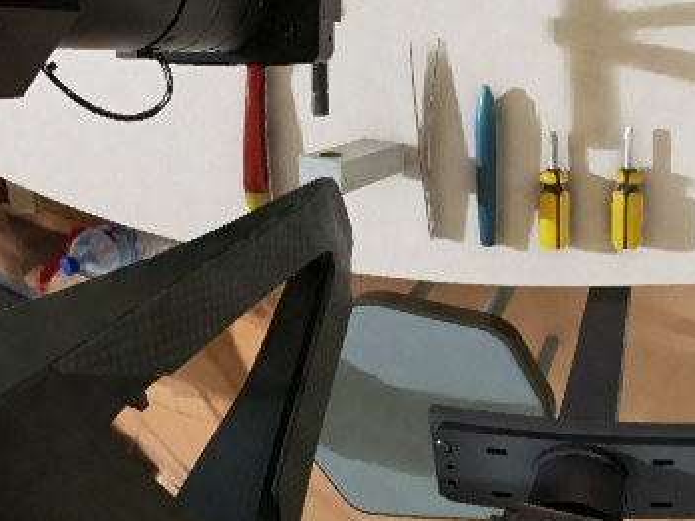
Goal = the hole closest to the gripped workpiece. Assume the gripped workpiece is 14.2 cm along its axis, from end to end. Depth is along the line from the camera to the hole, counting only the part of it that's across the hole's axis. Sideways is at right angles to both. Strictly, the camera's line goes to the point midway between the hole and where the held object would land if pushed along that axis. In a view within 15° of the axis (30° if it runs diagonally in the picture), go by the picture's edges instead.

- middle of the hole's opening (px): (331, 154)
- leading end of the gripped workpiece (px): (320, 116)
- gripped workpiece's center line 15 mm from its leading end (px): (319, 88)
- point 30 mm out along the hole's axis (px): (330, 101)
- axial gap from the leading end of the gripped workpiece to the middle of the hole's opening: 0.0230 m
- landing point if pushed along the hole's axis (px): (321, 157)

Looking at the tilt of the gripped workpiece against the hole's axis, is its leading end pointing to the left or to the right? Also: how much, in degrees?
2 degrees right

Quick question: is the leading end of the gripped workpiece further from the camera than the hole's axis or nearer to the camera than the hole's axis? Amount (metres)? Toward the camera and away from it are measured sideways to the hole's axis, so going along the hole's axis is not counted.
Unclear from this view: probably between 0.0210 m nearer and 0.0010 m further. A closer look or another angle would help.

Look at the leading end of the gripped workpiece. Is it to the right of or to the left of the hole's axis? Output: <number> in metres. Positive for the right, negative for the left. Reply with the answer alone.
-0.0058

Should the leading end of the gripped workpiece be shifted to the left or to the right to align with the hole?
right
